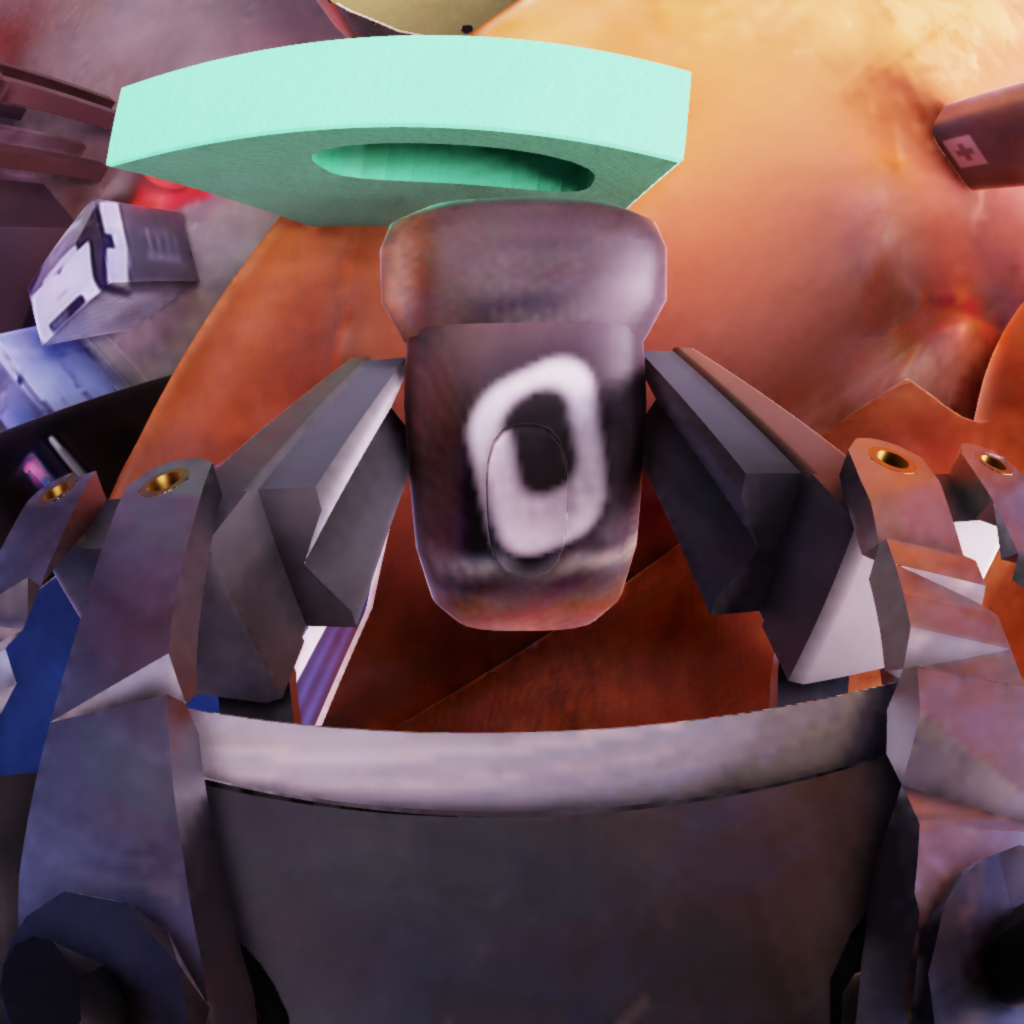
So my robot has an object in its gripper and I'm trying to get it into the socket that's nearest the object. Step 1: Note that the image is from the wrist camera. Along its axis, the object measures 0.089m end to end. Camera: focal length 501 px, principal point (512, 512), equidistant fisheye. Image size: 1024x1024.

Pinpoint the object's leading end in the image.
(522, 208)

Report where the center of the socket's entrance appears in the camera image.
(451, 166)

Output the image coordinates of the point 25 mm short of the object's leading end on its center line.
(524, 331)

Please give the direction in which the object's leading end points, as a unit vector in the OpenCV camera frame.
[-0.02, -0.93, -0.37]

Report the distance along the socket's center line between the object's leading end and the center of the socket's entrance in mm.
9.0 mm

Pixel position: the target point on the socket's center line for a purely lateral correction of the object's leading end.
(446, 206)

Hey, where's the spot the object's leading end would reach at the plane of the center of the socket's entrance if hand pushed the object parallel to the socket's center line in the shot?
(528, 166)

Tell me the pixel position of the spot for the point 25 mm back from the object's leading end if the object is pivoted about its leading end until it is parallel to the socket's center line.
(506, 330)

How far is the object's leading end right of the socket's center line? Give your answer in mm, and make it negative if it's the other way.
15.1

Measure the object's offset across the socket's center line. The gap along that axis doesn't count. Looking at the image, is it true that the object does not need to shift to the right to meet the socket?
Yes

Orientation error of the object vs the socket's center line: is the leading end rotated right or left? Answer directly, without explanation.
Left

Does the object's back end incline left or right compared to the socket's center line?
Right

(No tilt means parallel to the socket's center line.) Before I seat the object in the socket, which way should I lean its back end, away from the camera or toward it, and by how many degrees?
Away from the camera, by 2 degrees.

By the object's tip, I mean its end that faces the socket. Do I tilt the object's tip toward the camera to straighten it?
Yes.

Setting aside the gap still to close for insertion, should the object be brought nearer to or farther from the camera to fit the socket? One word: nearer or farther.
farther

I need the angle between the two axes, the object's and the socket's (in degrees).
8 degrees
